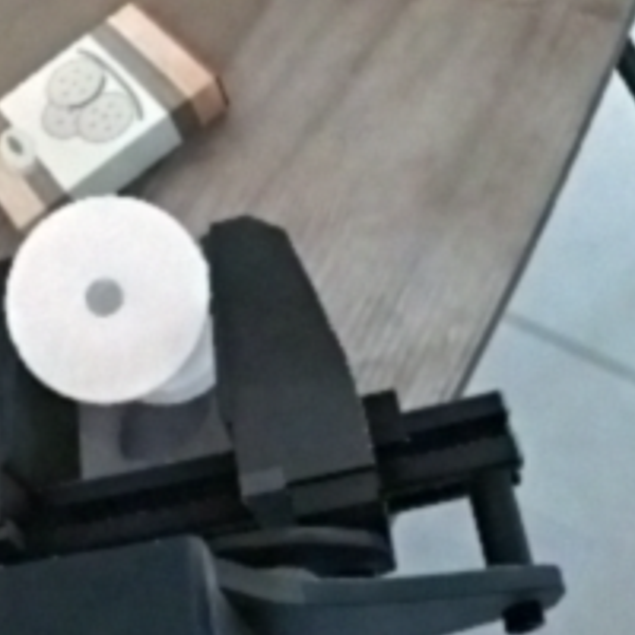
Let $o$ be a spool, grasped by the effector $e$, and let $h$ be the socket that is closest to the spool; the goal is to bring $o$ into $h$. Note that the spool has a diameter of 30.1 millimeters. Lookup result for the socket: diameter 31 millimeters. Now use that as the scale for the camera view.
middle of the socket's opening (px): [142, 387]
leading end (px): [163, 326]
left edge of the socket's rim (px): [71, 394]
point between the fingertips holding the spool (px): [131, 281]
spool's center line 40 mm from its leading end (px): [117, 304]
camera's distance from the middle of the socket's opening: 18.4 cm
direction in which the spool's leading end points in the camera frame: [0.16, 0.04, 0.99]
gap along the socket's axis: 10 mm
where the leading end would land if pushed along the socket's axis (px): [177, 346]
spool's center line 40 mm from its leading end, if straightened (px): [89, 225]
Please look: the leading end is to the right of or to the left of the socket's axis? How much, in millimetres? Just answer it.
right, 7 mm
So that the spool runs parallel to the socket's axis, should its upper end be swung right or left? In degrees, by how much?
left, 6°
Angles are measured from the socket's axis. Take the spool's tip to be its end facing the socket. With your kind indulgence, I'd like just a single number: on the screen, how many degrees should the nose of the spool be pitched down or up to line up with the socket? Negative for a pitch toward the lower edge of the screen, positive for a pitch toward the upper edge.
-19°
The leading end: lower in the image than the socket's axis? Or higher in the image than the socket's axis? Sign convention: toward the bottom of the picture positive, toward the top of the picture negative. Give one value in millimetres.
-8
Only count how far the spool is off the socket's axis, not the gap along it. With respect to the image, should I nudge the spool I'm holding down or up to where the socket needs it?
down
